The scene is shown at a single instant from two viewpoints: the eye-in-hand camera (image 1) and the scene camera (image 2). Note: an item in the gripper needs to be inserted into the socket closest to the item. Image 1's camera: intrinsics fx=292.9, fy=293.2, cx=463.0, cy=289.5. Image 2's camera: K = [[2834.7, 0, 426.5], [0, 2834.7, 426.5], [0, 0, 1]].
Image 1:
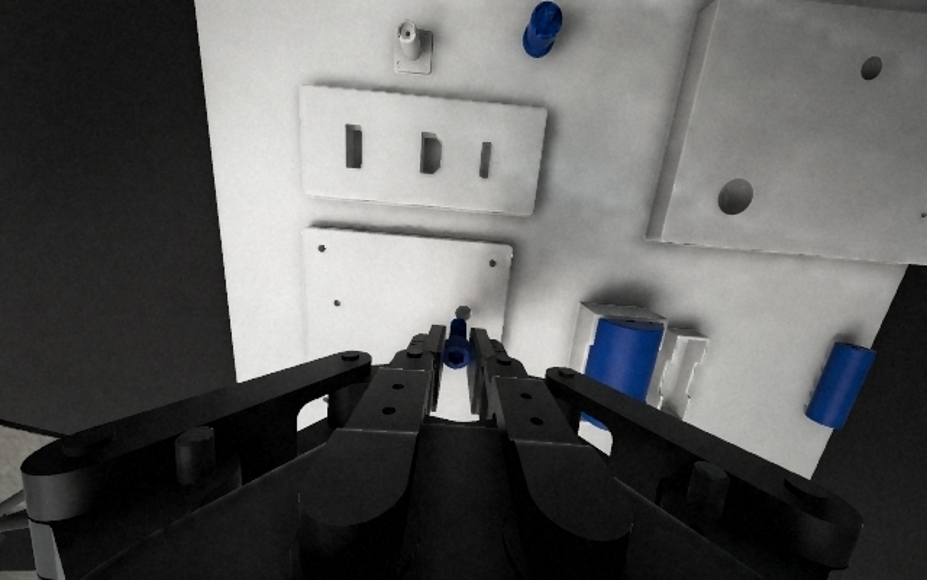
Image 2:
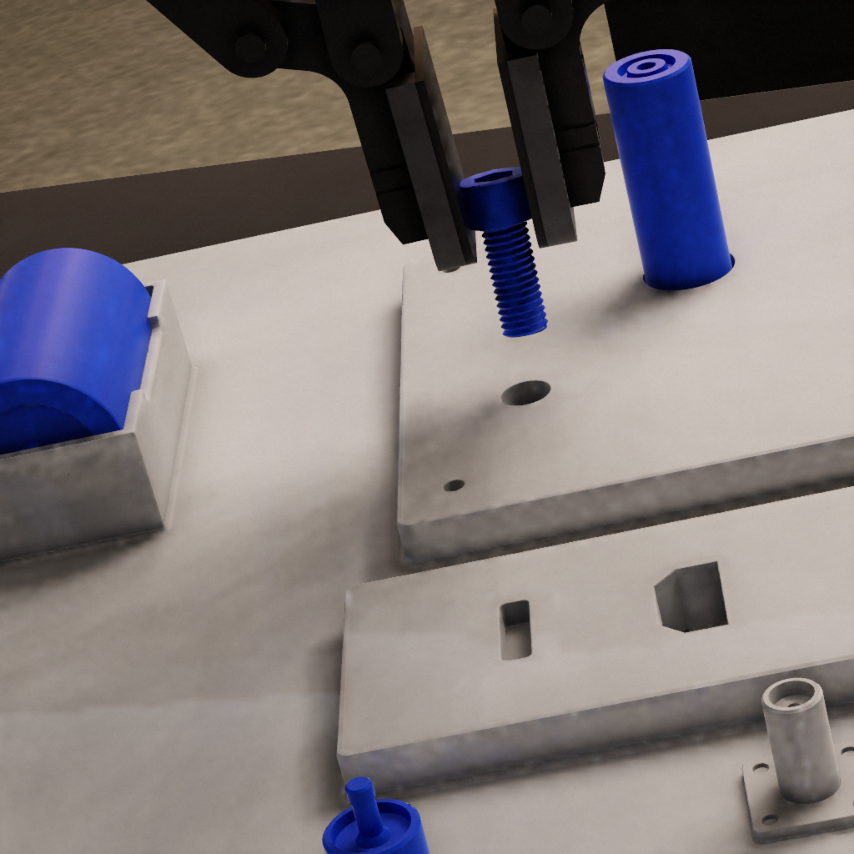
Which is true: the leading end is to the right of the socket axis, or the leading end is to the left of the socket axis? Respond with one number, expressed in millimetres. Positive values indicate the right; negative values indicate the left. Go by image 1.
-2.6
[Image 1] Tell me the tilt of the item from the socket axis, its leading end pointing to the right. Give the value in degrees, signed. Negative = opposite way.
1
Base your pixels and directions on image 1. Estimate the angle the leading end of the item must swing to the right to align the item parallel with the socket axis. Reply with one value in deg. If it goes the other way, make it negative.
-1
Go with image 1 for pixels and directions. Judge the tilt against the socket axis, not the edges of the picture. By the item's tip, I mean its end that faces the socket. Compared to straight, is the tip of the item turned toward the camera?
Yes
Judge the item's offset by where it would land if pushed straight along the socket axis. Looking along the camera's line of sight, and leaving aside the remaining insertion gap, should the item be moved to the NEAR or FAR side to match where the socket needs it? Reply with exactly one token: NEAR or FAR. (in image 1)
NEAR
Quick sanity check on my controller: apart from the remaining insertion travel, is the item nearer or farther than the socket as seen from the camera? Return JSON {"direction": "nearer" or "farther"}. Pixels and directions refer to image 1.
{"direction": "farther"}
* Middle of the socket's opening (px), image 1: [463, 313]
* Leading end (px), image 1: [458, 324]
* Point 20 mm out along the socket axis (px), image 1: [463, 326]
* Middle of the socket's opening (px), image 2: [525, 392]
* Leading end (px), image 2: [525, 330]
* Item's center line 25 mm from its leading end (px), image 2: [496, 193]
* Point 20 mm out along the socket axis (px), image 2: [501, 291]
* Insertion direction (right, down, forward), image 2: [0.22, 0.87, 0.44]
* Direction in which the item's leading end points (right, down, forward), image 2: [0.21, 0.94, 0.27]
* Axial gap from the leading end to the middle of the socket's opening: 10.5 mm
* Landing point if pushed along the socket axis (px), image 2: [538, 383]
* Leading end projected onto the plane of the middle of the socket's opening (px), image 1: [458, 317]
